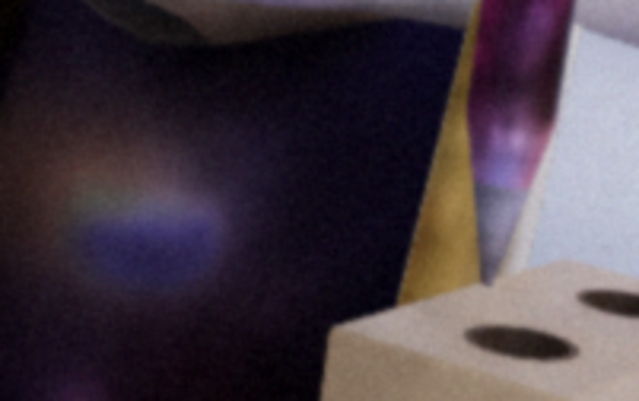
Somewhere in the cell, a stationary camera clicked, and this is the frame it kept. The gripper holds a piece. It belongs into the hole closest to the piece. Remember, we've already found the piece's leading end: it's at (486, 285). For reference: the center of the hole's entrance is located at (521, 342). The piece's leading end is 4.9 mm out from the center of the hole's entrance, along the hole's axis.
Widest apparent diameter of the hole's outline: 98 px
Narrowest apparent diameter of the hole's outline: 27 px
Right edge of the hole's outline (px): (571, 350)
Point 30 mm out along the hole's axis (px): (575, 8)
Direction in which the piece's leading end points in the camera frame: [-0.15, 0.98, 0.13]
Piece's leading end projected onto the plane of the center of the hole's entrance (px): (478, 338)

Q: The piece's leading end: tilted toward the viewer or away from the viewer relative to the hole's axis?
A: Toward

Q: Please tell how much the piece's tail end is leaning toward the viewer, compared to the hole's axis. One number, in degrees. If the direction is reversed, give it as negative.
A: -6

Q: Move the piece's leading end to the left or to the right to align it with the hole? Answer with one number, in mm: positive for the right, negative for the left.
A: +3.9
